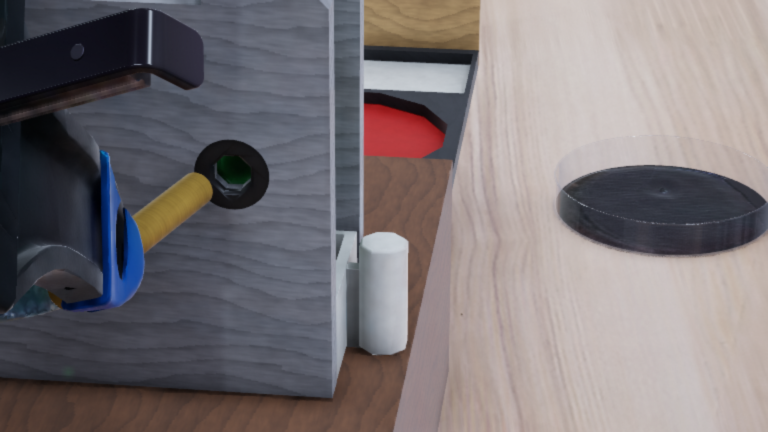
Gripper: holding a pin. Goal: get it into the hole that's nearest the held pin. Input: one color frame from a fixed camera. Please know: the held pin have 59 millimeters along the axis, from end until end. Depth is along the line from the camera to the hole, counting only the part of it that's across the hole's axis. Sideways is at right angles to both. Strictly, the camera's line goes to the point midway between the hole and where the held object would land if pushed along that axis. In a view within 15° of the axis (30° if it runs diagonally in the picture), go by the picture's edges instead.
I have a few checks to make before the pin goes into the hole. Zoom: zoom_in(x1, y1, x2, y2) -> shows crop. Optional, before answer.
zoom_in(130, 110, 310, 290)
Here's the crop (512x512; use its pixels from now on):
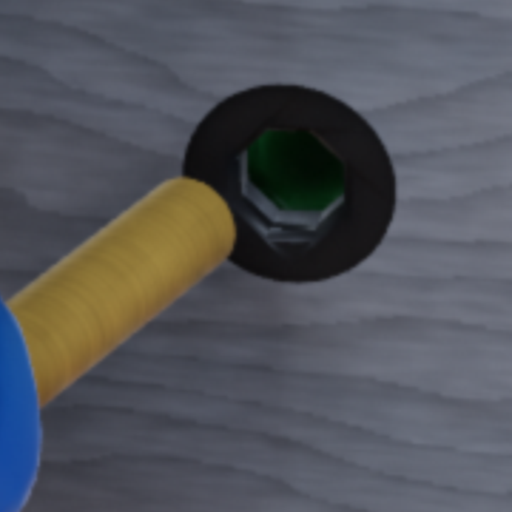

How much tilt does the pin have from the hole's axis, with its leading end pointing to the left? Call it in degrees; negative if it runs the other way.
-14

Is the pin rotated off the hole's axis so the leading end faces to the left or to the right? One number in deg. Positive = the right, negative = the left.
14

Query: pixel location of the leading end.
x=194, y=221

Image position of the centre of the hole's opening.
x=290, y=183

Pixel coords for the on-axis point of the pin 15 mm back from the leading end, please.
x=105, y=291

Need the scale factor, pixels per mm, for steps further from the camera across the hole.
10.7

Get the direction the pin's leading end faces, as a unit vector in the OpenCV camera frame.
[0.38, -0.37, 0.84]

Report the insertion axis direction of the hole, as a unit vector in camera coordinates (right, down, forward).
[0.14, -0.42, 0.90]

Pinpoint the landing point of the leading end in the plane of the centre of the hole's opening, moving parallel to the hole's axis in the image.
x=233, y=148

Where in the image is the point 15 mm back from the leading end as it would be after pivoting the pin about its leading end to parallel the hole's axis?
x=151, y=300

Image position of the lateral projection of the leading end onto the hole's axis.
x=252, y=257
